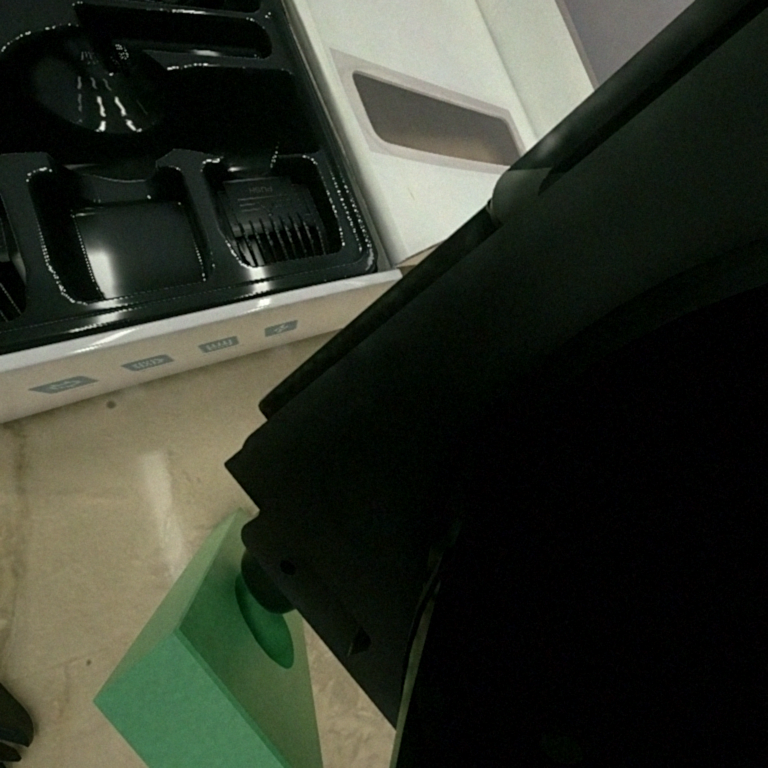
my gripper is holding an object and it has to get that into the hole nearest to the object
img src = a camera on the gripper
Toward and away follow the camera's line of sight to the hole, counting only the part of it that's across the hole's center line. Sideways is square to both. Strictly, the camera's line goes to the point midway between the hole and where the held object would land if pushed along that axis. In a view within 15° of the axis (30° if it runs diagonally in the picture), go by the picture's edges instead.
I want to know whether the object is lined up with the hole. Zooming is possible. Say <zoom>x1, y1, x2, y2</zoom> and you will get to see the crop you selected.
<zoom>130, 470, 380, 720</zoom>
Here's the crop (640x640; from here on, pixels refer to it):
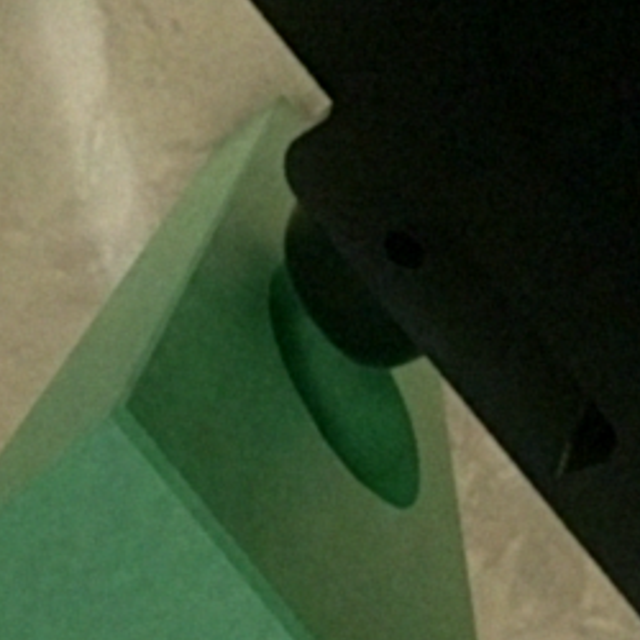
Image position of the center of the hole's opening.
(346,373)
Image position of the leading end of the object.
(323,298)
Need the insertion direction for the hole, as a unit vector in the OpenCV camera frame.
[-0.74, 0.56, -0.36]
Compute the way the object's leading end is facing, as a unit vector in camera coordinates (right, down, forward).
[-0.76, 0.59, -0.28]
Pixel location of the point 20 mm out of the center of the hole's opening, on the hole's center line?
(475,250)
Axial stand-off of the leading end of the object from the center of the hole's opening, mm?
2 mm
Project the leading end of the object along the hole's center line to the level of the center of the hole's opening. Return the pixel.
(309,311)
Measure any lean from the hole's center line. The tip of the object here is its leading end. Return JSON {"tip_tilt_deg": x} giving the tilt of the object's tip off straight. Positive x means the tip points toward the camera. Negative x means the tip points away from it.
{"tip_tilt_deg": -5.1}
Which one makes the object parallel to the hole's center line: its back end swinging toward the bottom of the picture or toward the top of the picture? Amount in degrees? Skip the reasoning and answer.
Up, 0.4°
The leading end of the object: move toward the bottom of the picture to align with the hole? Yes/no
Yes
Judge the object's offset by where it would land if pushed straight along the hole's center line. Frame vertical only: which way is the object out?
Toward the top
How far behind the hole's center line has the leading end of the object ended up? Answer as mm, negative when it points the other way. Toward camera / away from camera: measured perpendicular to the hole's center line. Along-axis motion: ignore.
1
